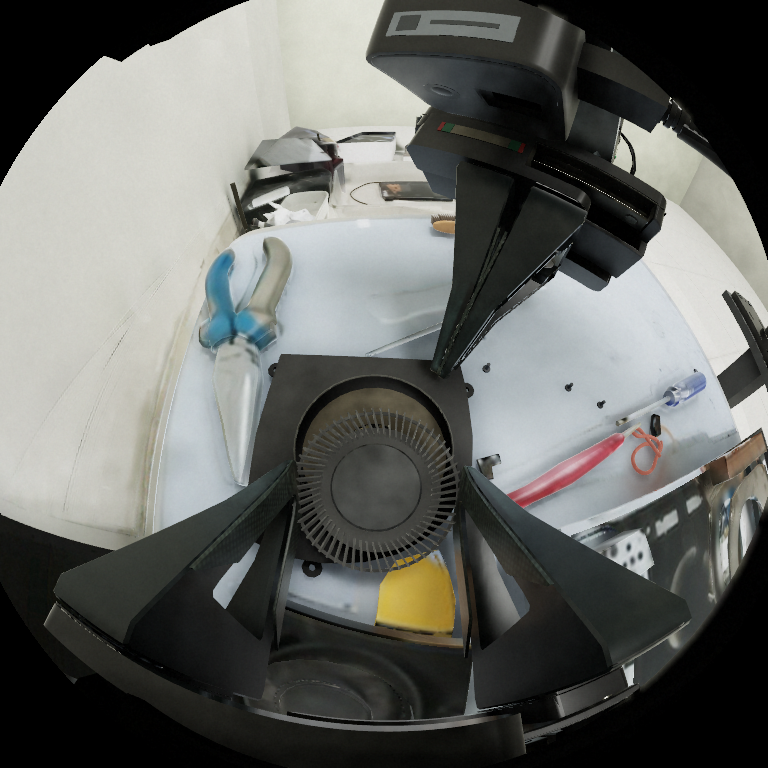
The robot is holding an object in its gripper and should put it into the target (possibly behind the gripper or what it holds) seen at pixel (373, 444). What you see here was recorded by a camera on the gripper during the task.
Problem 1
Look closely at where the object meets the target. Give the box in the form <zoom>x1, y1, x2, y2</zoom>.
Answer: <zoom>170, 300, 540, 670</zoom>
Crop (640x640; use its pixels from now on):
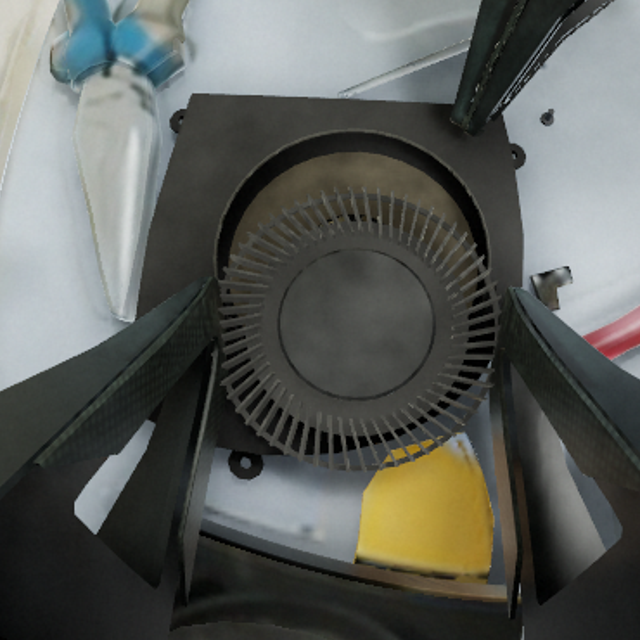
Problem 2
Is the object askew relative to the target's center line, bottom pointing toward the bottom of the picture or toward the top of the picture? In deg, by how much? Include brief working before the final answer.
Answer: Bottom at [356, 326]
10 mm back along its center line: [355, 317]
If it were straight, that would be at [355, 317]
The difference has a component of 0.2 px toward the top of the picture
At about 5.24 px/mm, that's 0.2 / 5.24 = 0.0 mm
Its tail end leans asin(0.0 / 10) = 0° that way
Final answer: 0 deg
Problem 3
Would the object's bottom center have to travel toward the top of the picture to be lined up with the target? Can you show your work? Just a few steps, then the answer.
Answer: Bottom at [356, 326], target at [351, 249]
Gap along the axis ≈ 2.7 mm
Pushed straight in, it lands at [357, 328]
Its miss has a component of 79.3 px toward the bottom of the picture
Scale that way ≈ 4.51 px/mm
Offset = 79.3 / 4.51 = 17.6 mm
Final answer: yes
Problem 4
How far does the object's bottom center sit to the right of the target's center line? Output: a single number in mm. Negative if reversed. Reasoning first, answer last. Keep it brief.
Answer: Bottom at [356, 326], target at [351, 249]
Gap along the axis ≈ 2.7 mm
Pushed straight in, it lands at [357, 328]
Its miss has a component of 6.3 px to the right
Scale that way ≈ 4.7 px/mm
Offset = 6.3 / 4.7 = 1.3 mm
Final answer: 1.3
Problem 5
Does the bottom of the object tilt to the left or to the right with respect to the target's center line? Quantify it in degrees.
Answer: 0 deg
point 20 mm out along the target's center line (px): [348, 215]
